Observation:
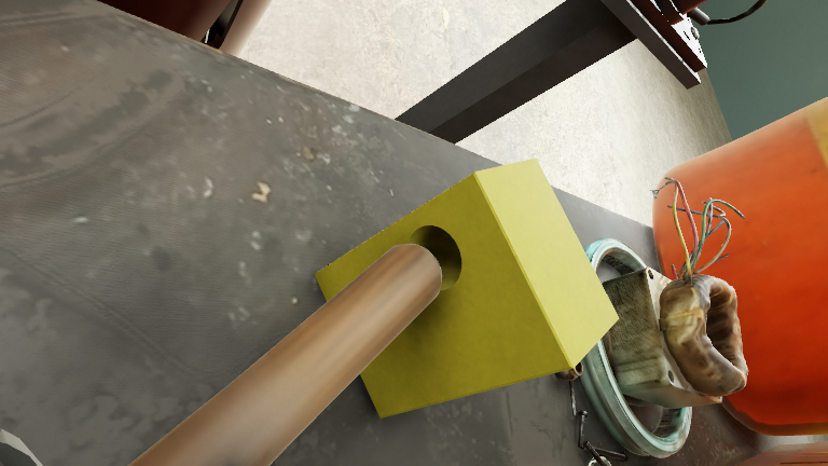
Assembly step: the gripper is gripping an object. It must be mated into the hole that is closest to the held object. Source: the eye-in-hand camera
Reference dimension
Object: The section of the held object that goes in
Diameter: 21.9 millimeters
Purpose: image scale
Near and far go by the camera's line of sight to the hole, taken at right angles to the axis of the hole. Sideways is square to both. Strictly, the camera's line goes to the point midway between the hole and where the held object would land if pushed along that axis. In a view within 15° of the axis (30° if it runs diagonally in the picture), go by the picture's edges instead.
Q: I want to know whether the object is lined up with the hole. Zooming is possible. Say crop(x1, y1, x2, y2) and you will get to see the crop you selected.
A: crop(260, 170, 540, 450)
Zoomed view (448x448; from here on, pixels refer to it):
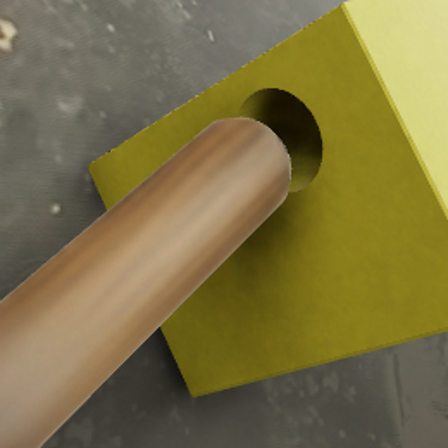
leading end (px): (258, 151)
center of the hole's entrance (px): (277, 140)
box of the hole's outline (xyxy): [235, 88, 322, 192]
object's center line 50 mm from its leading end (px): (91, 305)
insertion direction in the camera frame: [0.61, -0.21, 0.76]
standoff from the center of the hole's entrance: 3 mm
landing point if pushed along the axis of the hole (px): (267, 148)
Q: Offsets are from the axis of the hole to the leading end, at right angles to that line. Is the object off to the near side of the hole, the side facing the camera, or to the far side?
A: far
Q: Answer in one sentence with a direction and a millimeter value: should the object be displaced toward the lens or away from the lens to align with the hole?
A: It should be displaced 3 mm toward the lens.
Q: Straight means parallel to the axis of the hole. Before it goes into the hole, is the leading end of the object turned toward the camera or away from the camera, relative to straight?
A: toward
